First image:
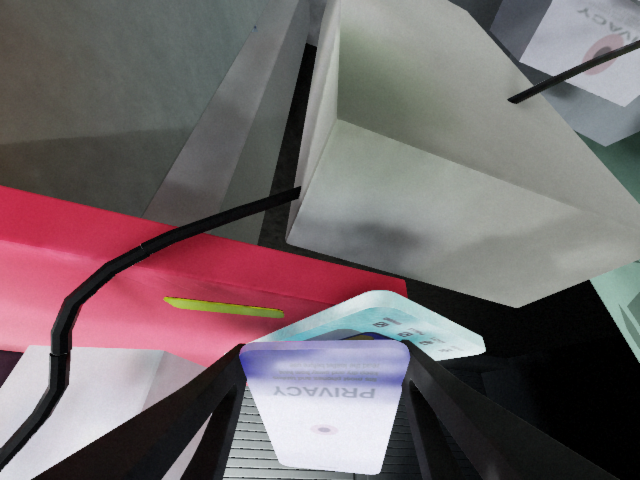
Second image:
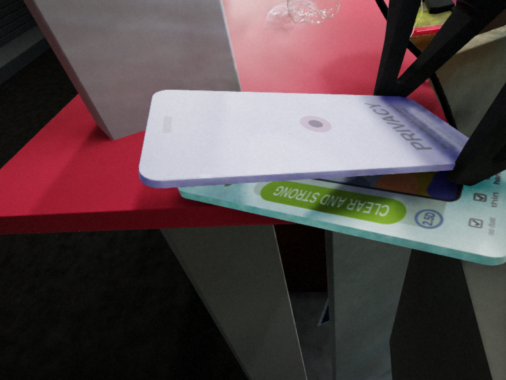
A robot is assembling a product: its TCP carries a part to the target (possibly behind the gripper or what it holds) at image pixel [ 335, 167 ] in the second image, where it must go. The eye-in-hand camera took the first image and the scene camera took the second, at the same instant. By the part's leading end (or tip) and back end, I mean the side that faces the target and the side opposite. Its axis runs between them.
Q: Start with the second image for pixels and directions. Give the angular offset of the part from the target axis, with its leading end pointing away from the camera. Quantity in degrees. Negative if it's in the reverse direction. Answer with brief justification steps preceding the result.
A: Leading end at [314, 131]
10 mm back along its center line: [320, 111]
If it were straight, that would be at [312, 112]
The difference has a component of 1.3 px away from the camera
At about 1.24 px/mm, that's 1.3 / 1.24 = 1.0 mm
Its back end leans asin(1.0 / 10) = 6° that way, so its leading end points toward the camera
So: -6

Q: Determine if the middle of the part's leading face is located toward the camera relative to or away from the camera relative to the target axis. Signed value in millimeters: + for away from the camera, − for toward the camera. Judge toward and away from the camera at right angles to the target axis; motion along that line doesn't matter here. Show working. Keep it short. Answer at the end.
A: The second image: leading end at [314, 131], target at [335, 167]
The first image: leading end at [325, 421], target at [321, 360]
Let g be the gap along the axis, d the offset away from the second image's camera, and s the offset to the right in the second image
s ≈ -9.2 mm
In the second image it looks 16.2 mm out along the axis: 0.76 g + 0.65 d + 0.02 s = 16.2
In the first image it looks 3.5 mm across the axis (right is positive): -0.95 d + 0.31 s = 3.5
Solving: g = 27.3 mm, d = -6.7 mm
So: -6.7

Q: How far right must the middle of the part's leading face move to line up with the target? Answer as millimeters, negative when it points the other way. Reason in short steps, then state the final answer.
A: Leading end at [314, 131], target at [335, 167]
Gap along the axis ≈ 27.5 mm
Pushed straight on, it lands at [317, 176]
Its miss has a component of 18.5 px left
Scale that way ≈ 2.0 px/mm
Offset = 18.5 / 2.0 = 9.2 mm
So: 9.2

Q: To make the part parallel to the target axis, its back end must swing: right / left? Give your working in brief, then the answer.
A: Leading end at [314, 131]
10 mm back along its center line: [320, 111]
If it were straight, that would be at [312, 112]
The difference has a component of 7.1 px right
At about 2.36 px/mm, that's 7.1 / 2.36 = 3.0 mm
Its back end leans asin(3.0 / 10) = 17° that way, so its leading end points left
So: left
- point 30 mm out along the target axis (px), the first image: [318, 426]
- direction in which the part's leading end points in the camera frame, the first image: [0.06, -0.58, 0.81]
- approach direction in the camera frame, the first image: [0.06, -0.81, 0.58]
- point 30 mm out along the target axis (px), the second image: [334, 117]
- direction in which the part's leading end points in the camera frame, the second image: [-0.13, 0.76, 0.64]
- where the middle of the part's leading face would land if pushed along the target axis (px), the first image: [327, 364]
